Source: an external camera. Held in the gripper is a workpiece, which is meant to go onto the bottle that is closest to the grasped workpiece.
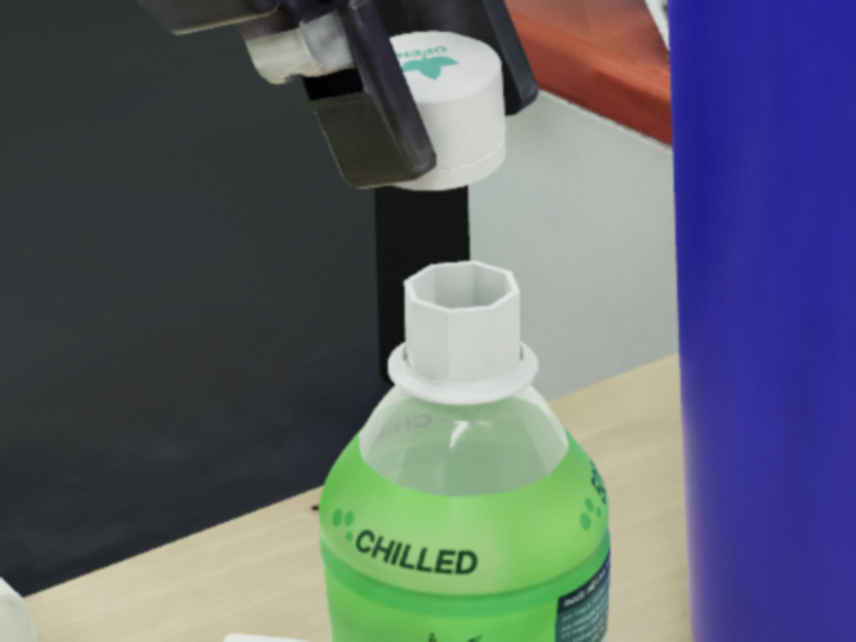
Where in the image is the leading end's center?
(432, 153)
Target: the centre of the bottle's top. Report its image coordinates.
(461, 286)
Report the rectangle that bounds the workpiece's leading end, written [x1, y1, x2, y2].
[359, 118, 505, 191]
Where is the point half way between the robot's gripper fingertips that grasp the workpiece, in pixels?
(447, 145)
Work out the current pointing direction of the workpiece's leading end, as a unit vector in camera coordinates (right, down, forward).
[0.04, 0.83, 0.56]
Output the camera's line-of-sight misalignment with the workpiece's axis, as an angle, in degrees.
60
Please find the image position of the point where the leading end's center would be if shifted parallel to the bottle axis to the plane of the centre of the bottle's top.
(435, 291)
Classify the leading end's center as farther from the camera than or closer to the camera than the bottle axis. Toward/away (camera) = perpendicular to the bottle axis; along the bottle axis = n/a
Closer
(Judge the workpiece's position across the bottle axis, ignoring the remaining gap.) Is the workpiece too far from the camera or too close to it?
Too close to the camera, by 2.3 mm.
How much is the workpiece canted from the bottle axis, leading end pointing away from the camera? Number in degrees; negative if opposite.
7
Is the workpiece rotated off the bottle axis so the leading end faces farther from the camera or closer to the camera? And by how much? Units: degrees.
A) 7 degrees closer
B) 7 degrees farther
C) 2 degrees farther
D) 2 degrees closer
B
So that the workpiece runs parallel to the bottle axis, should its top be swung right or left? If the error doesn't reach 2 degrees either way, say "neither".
neither
